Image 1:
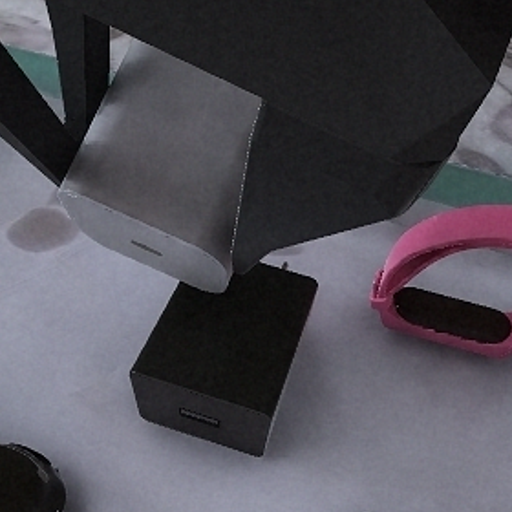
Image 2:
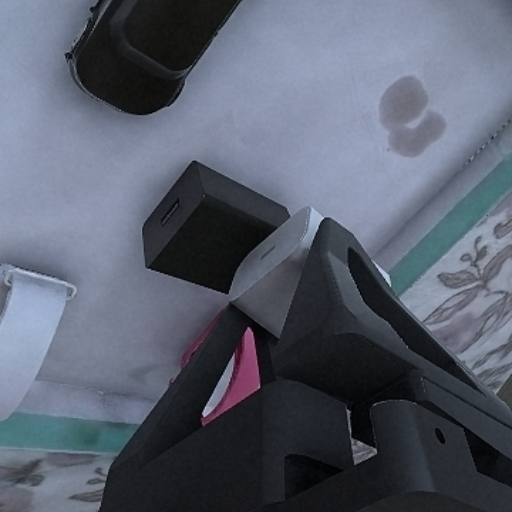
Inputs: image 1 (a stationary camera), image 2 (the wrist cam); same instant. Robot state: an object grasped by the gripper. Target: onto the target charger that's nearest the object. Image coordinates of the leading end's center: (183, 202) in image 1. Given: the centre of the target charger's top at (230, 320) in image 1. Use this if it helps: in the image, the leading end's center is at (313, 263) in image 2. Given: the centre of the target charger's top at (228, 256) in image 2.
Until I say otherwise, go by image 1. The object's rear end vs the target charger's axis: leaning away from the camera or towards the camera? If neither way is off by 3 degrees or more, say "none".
Towards
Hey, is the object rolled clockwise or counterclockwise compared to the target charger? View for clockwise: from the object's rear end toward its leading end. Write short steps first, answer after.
Across its leading end, its midline runs from (125, 176) to (240, 228)
Matched to the target charger, that would run from (124, 178) to (240, 226)
So it's rolled about 2° clockwise
Answer: Clockwise
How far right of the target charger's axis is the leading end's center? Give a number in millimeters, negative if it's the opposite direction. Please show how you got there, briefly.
Leading end at (183, 202), target charger at (230, 320)
Gap along the axis ≈ 17.0 mm
Pushed straight on, it lands at (185, 249)
Its miss has a component of 44.3 px left
Scale that way ≈ 3.34 px/mm
Offset = 44.3 / 3.34 = 13.3 mm
Answer: -13.3
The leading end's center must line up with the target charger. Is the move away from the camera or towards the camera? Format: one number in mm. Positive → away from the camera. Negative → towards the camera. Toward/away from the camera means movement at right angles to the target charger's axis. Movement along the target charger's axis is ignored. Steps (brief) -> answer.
Image 1: leading end at (183, 202), target charger at (230, 320)
Image 2: leading end at (313, 263), target charger at (228, 256)
Let g be the gap along the axis, d the offset away from image 1's camera, and s the offset to the right in image 1
s ≈ -13.3 mm
In image 1 it looks 31.8 mm out along the axis: 0.64 g + 0.77 d + 0.06 s = 31.8
In image 2 it looks 31.2 mm across the axis (right is positive): 0.89 d - 0.46 s = 31.2
Solving: g = 17.0 mm, d = 28.2 mm
Answer: -28.2
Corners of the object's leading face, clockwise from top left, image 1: (155, 111), (268, 164), (210, 294), (93, 242)
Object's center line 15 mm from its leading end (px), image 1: (180, 172)
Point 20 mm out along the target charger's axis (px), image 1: (233, 268)
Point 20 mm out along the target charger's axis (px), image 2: (238, 291)
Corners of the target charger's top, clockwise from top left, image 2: (204, 197), (302, 244), (247, 303), (145, 269)
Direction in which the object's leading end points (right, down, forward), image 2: [0.07, -0.48, 0.87]
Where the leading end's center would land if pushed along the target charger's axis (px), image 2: (300, 236)
